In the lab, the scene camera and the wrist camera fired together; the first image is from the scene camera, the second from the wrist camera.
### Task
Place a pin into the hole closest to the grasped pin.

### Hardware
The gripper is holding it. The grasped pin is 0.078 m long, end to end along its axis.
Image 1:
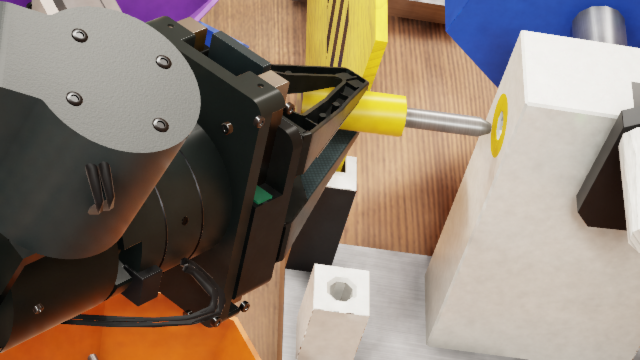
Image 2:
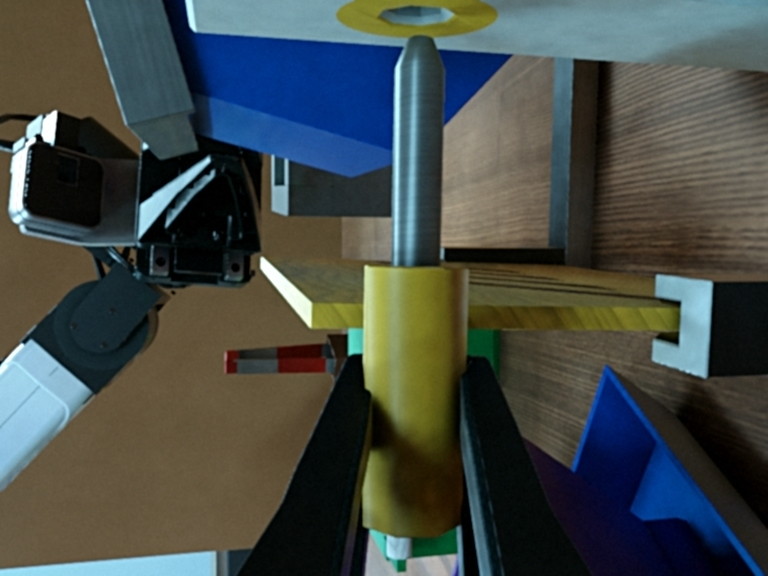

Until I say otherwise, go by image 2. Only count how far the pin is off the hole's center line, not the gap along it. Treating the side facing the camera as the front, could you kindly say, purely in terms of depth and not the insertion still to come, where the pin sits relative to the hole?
In front of it
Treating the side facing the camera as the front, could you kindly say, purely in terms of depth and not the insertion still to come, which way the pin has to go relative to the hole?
Toward the back
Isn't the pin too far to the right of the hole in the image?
Yes
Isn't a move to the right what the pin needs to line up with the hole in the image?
No
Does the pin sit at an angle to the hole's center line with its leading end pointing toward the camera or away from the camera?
Away
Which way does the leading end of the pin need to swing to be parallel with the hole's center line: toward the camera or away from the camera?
Toward
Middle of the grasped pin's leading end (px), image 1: (490, 128)
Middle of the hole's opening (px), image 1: (499, 125)
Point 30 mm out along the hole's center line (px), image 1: (426, 114)
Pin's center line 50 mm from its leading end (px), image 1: (368, 112)
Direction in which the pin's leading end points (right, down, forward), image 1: [0.98, 0.12, 0.17]
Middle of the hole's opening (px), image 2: (416, 17)
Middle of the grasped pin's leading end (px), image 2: (420, 37)
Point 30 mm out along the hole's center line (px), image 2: (413, 205)
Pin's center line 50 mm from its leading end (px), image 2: (413, 350)
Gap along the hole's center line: 0.37 cm
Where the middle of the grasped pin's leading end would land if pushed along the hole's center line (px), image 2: (421, 14)
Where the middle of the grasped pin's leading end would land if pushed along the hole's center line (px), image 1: (499, 129)
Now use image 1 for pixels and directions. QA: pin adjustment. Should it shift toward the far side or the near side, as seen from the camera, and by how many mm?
Far side, 1.3 mm
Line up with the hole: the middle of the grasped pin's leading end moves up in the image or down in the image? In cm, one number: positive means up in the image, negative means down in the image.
0.17
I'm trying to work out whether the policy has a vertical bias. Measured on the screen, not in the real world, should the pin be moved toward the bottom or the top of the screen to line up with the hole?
Top
